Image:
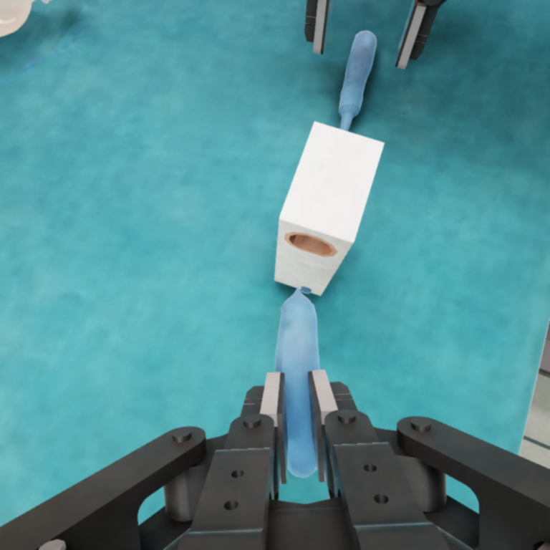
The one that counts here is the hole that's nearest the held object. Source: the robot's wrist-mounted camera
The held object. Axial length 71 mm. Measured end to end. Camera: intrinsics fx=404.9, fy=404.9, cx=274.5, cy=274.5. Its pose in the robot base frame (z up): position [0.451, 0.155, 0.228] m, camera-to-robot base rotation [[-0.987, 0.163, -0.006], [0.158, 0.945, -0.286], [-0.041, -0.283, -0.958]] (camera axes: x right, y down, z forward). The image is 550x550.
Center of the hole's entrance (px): (310, 245)
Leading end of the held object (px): (297, 285)
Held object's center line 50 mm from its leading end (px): (296, 415)
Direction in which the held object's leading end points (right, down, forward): [0.03, -0.96, 0.26]
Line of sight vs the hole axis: 69.6°
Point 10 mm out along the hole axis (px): (302, 267)
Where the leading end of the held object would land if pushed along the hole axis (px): (309, 251)
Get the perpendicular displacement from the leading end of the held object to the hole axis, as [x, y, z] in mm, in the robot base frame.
[-0.1, 0.0, 7.2]
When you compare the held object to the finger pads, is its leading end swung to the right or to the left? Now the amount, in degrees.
Right, 4.2°
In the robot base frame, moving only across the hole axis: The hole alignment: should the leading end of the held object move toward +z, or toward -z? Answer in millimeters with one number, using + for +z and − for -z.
7.2
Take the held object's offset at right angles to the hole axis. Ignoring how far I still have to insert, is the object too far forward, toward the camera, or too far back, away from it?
It's too far back.
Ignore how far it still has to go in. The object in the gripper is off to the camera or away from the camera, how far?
Away from the camera, 7.2 mm.
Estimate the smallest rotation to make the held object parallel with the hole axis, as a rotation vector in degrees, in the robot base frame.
[1, -1, -17]
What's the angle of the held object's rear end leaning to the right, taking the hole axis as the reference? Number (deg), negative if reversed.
17.4
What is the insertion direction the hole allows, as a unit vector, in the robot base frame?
[-0.47, -0.88, 0.00]
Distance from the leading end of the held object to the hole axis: 7.2 mm
